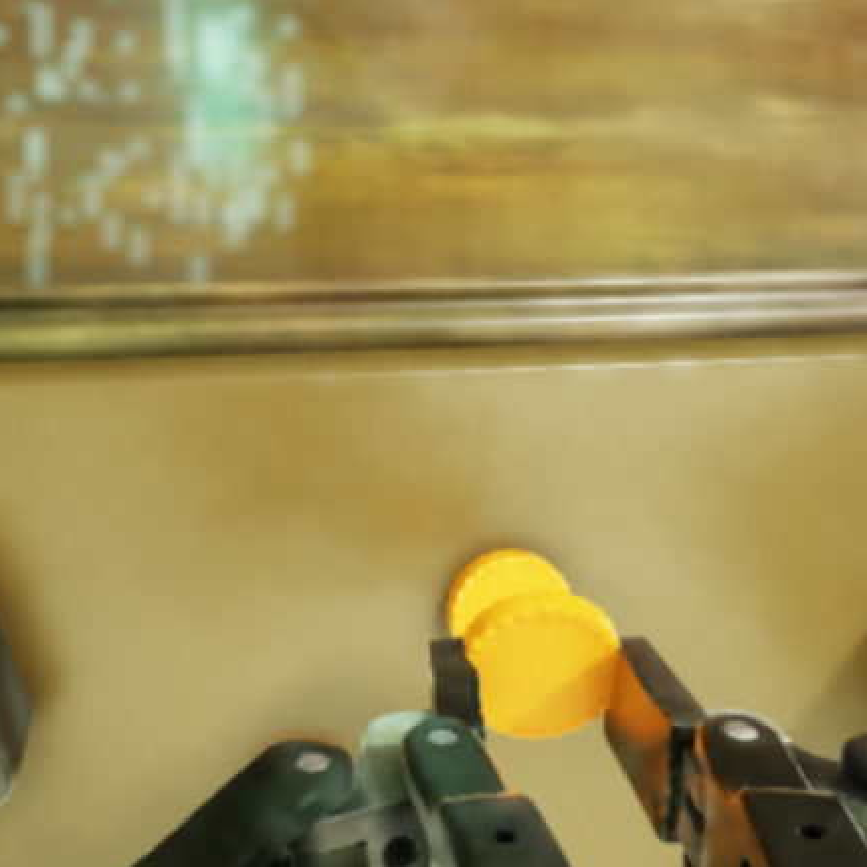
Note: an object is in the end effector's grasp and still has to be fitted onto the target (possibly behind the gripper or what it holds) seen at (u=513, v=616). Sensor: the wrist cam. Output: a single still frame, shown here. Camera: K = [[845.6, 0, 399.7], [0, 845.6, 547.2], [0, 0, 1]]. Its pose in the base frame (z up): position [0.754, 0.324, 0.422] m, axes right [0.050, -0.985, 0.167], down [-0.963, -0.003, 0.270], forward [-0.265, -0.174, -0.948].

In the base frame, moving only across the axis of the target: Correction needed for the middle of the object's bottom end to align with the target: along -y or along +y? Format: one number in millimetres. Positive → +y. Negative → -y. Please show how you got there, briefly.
Move right ≈ 9.8 mm, along [0.05, -1.00, 0.00]
Move down in the image ≈ 9.4 mm, along [-1.00, -0.05, 0.00]
y: 9.8 × -1.0 + 9.4 × -0.05 = -10.3 mm
Final answer: -10.3
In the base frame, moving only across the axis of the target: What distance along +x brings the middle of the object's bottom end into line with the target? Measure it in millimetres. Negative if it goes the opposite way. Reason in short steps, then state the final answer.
Move right ≈ 9.8 mm, along [0.05, -1.00, 0.00]
Move down in the image ≈ 9.4 mm, along [-1.00, -0.05, 0.00]
x: 9.8 × 0.05 + 9.4 × -1.0 = -8.9 mm
Final answer: -8.9
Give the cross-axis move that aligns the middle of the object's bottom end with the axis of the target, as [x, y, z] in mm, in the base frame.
[-8.9, -10.2, 0.0]
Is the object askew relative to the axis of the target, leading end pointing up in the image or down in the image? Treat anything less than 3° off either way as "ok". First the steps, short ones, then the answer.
Leading end at (536, 656)
10 mm back along its center line: (544, 689)
If it were straight, that would be at (553, 677)
The difference has a component of 12.7 px down in the image
At about 4.93 px/mm, that's 12.7 / 4.93 = 2.6 mm
Its tail end leans asin(2.6 / 10) = 15° that way, so its leading end points up in the image
Final answer: Up
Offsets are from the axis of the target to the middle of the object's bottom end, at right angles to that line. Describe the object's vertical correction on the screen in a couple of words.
Move it down
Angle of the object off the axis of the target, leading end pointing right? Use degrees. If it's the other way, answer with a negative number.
9
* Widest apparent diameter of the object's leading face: 164 px
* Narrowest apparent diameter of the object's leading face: 127 px
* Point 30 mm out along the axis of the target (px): (552, 663)
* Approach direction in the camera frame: [-0.17, -0.27, 0.95]
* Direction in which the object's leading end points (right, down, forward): [-0.01, -0.51, 0.86]
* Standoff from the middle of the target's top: 46.7 mm
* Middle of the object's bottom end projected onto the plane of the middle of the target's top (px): (476, 582)
